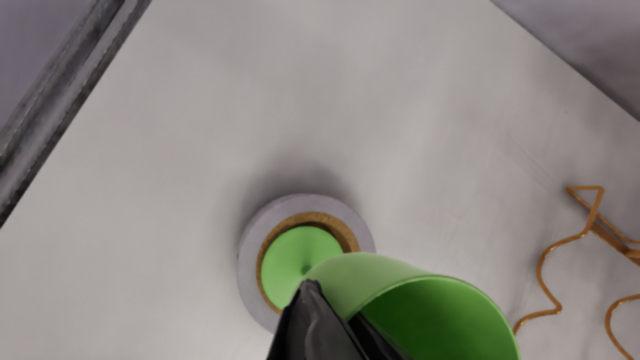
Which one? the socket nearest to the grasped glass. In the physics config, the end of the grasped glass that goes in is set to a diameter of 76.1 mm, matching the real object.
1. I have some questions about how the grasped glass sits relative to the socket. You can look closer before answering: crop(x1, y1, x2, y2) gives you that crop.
crop(220, 170, 410, 360)
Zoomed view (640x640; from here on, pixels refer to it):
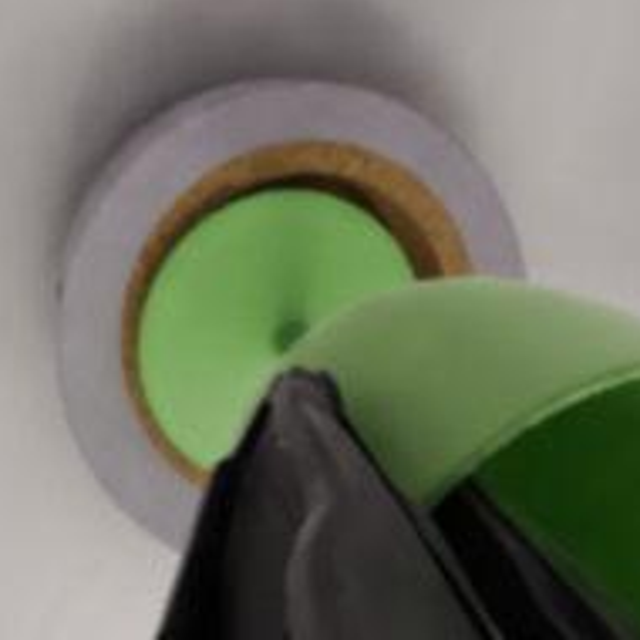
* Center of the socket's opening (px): (308, 324)
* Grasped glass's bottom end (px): (285, 334)
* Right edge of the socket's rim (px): (448, 314)
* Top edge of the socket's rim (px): (308, 172)
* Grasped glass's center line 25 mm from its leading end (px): (310, 363)
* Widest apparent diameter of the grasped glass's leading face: 302 px
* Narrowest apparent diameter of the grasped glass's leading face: 274 px
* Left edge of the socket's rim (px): (155, 335)
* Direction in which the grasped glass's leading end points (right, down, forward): [-0.29, 0.04, 0.96]
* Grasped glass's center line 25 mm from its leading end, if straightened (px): (308, 362)
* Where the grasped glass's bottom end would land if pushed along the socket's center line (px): (282, 331)

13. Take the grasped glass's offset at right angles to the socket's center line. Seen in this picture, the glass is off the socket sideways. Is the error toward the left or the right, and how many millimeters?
Toward the left, 7.0 mm

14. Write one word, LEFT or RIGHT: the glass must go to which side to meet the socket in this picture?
RIGHT

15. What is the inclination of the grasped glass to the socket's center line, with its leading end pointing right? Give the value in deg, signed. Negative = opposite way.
-1.3

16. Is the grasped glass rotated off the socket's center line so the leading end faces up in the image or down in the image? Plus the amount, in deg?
0.3 deg up
